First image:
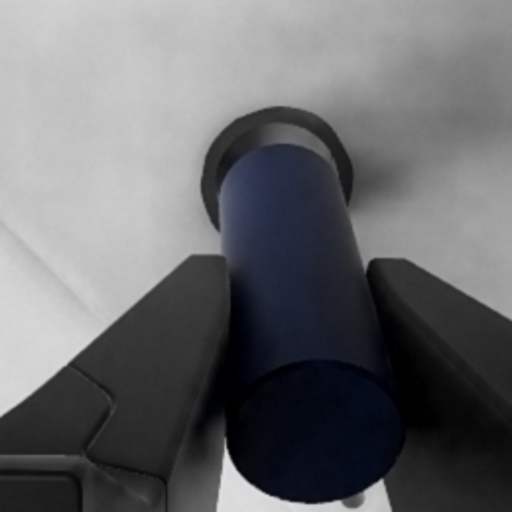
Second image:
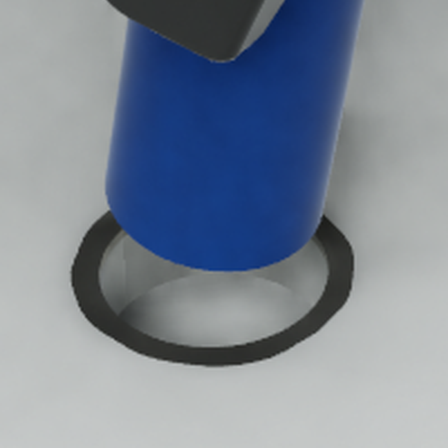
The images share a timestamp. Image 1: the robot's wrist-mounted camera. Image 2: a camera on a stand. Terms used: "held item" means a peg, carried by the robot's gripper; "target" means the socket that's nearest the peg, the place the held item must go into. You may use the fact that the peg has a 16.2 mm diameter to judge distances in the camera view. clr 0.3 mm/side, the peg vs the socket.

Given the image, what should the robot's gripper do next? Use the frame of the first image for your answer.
Tilt the peg's back end 10.3 degrees up in the image, pivoting on its leading end. Then guide it straight in.
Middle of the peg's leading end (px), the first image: [280, 198]
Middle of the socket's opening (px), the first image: [276, 183]
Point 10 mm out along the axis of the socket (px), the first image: [281, 203]
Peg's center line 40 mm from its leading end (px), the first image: [307, 378]
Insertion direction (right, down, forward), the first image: [0.00, -0.28, 0.96]
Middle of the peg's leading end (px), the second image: [213, 197]
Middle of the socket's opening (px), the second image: [213, 270]
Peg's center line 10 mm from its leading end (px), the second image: [230, 98]
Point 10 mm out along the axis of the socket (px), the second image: [209, 166]
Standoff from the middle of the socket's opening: 7.1 mm
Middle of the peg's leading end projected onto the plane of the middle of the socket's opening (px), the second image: [216, 270]
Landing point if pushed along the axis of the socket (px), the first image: [277, 185]
